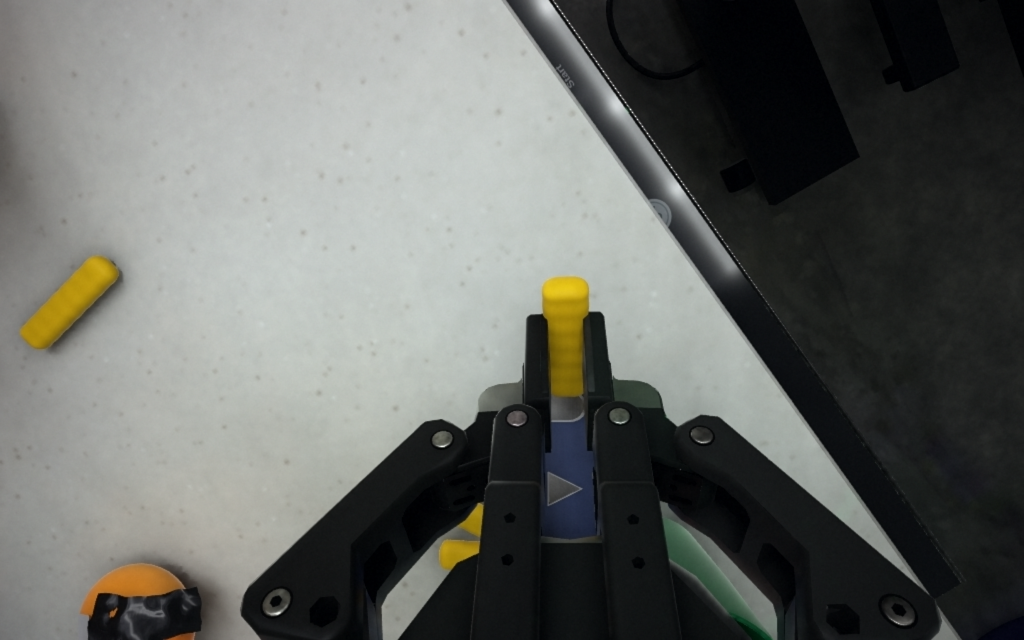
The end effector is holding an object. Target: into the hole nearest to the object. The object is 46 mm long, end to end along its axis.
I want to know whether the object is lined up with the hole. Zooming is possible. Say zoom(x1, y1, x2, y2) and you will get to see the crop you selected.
zoom(490, 270, 690, 470)
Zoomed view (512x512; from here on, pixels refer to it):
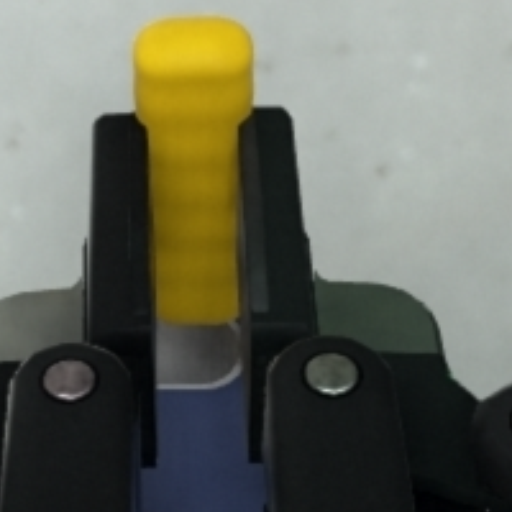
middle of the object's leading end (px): (196, 308)
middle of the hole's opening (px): (174, 347)
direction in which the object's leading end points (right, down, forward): [0.07, 0.76, 0.65]
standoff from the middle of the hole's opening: 10.1 mm
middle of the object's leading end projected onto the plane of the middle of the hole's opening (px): (196, 360)
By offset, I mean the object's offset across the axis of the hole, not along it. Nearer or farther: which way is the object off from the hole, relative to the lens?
Nearer
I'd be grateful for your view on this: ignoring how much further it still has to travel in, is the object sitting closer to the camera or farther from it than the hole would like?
closer
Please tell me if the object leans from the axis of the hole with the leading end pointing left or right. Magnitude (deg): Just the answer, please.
1° right
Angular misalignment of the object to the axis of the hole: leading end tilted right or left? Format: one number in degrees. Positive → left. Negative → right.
-1
